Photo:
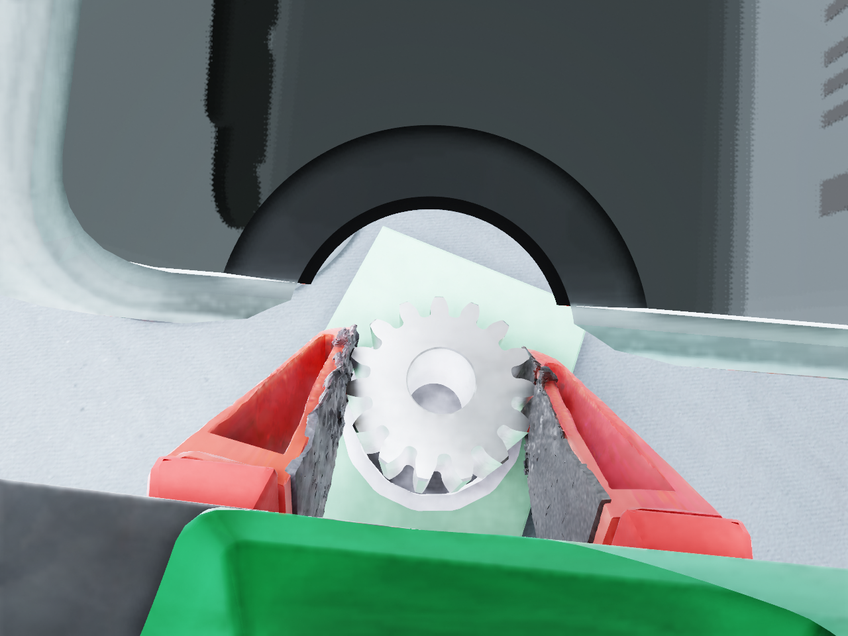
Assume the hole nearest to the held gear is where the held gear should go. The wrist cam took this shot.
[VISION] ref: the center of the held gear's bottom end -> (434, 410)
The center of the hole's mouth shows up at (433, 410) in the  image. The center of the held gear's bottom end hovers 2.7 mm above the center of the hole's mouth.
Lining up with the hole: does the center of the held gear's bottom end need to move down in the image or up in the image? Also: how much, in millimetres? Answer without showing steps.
Up, 0.3 mm
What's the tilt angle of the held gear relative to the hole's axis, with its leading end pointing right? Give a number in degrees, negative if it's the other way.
0
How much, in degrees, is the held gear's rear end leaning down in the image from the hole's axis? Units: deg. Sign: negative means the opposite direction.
-6
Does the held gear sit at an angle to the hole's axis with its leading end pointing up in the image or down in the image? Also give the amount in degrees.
Down, 6°
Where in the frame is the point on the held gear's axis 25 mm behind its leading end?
(441, 380)
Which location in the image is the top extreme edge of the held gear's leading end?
(433, 338)
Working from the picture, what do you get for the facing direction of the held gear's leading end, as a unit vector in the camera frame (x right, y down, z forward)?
[-0.04, 0.45, 0.89]
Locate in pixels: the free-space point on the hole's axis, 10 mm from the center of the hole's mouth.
(436, 404)
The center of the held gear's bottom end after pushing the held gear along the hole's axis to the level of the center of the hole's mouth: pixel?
(433, 411)
